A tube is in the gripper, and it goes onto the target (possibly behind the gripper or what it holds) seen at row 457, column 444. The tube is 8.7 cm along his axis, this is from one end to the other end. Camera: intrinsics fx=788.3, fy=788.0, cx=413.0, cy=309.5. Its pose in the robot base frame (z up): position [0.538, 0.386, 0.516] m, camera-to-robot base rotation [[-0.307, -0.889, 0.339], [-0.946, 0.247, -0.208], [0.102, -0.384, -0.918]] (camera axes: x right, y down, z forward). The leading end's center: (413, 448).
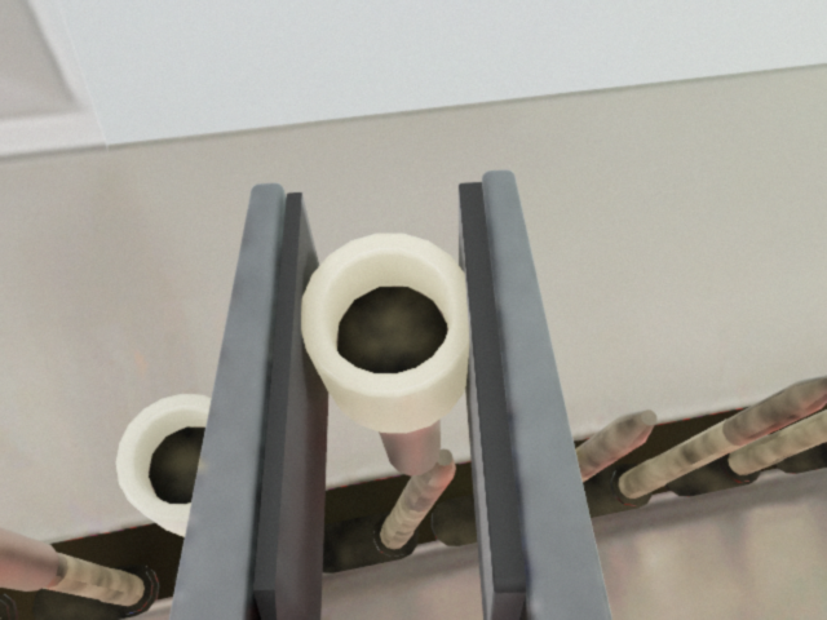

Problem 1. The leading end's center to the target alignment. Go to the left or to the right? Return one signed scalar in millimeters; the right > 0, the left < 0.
7.6
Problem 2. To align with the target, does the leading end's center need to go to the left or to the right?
Right
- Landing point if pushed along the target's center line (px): (411, 453)
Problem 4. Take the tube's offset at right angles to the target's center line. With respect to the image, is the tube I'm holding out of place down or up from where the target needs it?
up
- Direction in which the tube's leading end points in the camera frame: [0.04, 0.36, 0.93]
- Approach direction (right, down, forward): [-0.10, 0.38, 0.92]
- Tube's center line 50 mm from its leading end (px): (402, 389)
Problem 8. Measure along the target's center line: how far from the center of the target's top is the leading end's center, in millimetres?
Unclear from nearly end-on: roughly 0 to 11 mm. A look from the side would settle it.
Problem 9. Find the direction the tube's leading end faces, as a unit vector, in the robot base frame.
[-0.01, -0.14, -0.99]
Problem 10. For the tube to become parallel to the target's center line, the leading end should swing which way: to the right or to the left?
Left
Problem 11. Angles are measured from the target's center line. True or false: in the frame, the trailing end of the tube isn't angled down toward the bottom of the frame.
False
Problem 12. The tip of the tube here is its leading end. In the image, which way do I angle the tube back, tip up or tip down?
Tip down
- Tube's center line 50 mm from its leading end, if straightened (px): (444, 381)
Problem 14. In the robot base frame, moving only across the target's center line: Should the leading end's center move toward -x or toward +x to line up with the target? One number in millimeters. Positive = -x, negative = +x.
3.0
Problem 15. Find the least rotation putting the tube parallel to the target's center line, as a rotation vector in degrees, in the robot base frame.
[8, -1, 0]
